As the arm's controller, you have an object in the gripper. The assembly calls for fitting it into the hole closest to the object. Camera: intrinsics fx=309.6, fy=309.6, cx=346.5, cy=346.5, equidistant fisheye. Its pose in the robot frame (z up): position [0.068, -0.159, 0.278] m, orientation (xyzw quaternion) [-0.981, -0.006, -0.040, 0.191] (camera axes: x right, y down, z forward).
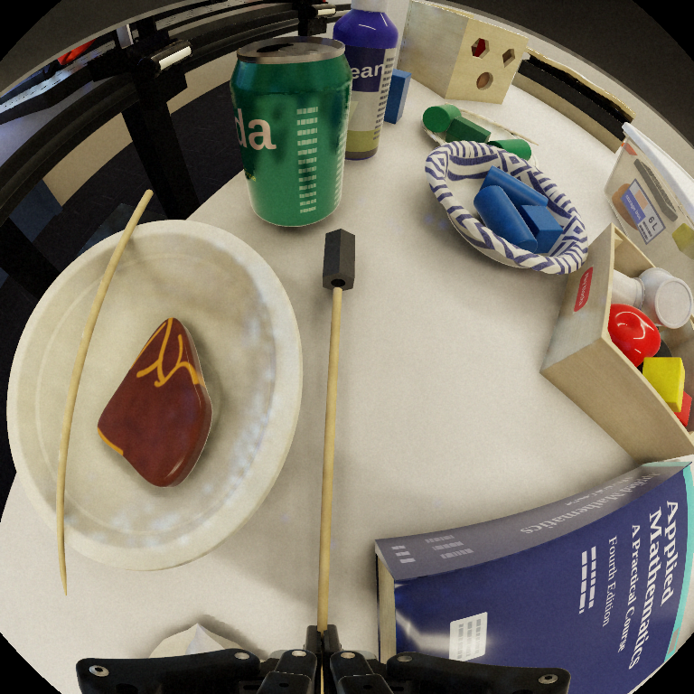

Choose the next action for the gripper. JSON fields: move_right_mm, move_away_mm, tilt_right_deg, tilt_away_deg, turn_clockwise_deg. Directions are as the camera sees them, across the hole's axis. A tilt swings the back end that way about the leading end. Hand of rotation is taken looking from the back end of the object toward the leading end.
{"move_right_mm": 0.1, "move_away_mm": 3.5, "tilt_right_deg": 1, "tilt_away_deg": 0, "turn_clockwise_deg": 0}
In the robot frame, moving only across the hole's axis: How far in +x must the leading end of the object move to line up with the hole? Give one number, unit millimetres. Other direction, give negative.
+0.2
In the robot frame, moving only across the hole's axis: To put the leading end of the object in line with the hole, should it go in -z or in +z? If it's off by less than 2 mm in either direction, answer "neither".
-z
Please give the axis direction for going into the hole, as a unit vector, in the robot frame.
[0.02, 1.00, 0.00]
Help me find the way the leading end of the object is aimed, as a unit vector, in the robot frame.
[0.04, 1.00, 0.00]
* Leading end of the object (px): (337, 289)
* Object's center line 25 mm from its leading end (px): (335, 333)
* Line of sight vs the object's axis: 57.4°
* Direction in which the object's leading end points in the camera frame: [0.04, -0.93, 0.37]
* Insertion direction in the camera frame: [0.02, -0.93, 0.38]
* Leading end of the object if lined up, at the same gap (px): (337, 292)
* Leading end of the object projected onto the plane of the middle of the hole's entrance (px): (338, 279)
